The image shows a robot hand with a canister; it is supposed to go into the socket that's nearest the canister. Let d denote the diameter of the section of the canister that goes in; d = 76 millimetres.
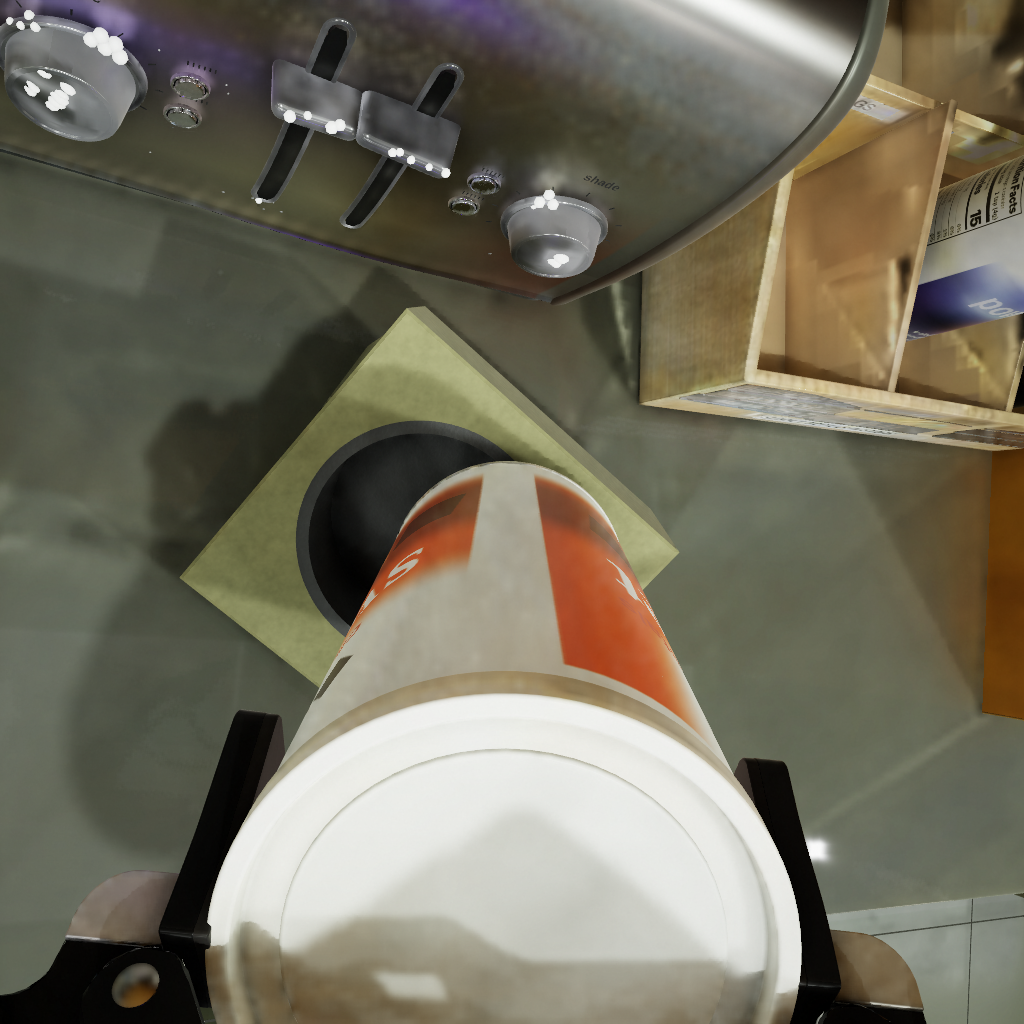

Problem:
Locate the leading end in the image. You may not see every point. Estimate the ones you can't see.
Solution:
(507, 575)
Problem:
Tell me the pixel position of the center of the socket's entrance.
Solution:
(422, 546)
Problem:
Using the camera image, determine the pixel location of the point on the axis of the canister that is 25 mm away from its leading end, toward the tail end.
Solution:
(506, 599)
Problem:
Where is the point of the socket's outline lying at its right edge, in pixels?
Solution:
(534, 565)
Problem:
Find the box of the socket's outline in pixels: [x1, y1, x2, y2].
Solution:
[309, 433, 536, 652]
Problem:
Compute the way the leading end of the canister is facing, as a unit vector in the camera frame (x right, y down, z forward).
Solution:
[0.00, -0.22, 0.98]
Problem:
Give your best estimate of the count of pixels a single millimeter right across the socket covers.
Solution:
2.9
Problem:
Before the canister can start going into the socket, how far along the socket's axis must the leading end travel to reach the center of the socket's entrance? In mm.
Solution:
14.9 mm
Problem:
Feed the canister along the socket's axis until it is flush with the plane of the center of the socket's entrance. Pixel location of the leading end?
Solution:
(507, 562)
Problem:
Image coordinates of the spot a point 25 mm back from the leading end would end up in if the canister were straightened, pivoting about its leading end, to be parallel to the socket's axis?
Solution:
(506, 601)
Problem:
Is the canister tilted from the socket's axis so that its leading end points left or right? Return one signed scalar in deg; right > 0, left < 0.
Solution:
0.3
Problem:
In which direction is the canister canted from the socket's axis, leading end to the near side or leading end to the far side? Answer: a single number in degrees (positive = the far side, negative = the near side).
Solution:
1.3
